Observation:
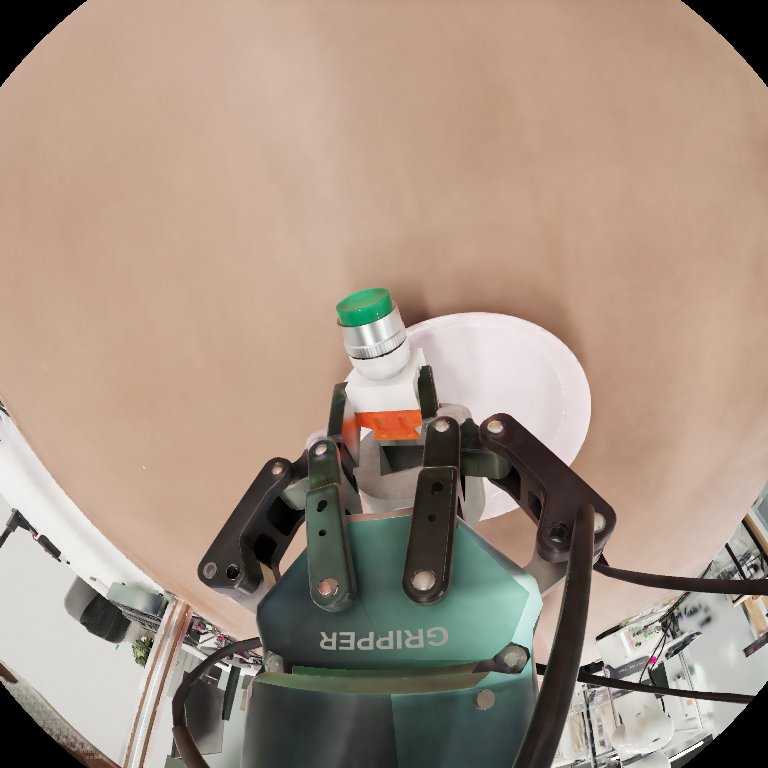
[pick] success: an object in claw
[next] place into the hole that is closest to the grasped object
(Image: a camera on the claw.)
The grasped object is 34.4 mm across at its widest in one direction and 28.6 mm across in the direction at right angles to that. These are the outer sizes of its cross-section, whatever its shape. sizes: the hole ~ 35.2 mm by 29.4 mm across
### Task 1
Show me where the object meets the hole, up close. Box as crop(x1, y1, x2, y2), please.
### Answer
crop(280, 220, 560, 500)
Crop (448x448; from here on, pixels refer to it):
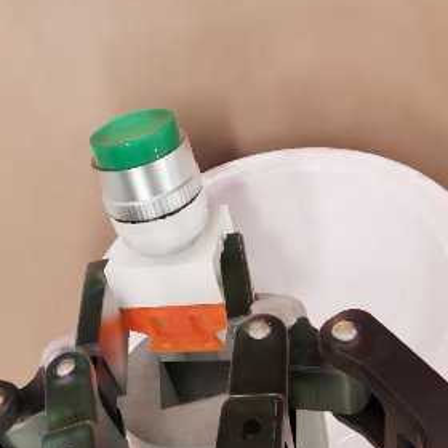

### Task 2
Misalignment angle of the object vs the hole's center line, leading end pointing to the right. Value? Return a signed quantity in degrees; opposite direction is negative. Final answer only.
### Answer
0

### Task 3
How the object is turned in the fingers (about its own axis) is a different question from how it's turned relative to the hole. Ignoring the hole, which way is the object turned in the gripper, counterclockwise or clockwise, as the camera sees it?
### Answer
It's turned clockwise in the gripper.

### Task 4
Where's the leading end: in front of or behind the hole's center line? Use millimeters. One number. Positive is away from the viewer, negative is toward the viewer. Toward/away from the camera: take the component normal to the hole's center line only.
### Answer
4.8

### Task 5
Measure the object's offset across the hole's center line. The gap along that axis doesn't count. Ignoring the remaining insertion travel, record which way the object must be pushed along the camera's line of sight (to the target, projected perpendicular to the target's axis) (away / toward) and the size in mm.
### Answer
Toward, 4.8 mm

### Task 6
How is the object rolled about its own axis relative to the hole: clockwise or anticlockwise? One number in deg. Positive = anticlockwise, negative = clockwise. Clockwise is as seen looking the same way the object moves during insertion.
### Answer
-18

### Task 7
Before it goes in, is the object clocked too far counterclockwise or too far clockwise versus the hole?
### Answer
clockwise

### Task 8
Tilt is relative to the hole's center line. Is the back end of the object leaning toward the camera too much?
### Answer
Yes

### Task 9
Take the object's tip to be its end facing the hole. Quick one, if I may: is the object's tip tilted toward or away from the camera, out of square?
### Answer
Away
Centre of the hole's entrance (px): [209, 366]
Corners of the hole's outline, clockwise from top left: [158, 352], [253, 326], [268, 381], [160, 409]
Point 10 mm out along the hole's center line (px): [202, 344]
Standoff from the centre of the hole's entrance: 3.5 mm
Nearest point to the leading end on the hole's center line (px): [207, 359]
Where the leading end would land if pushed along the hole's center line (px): [208, 357]
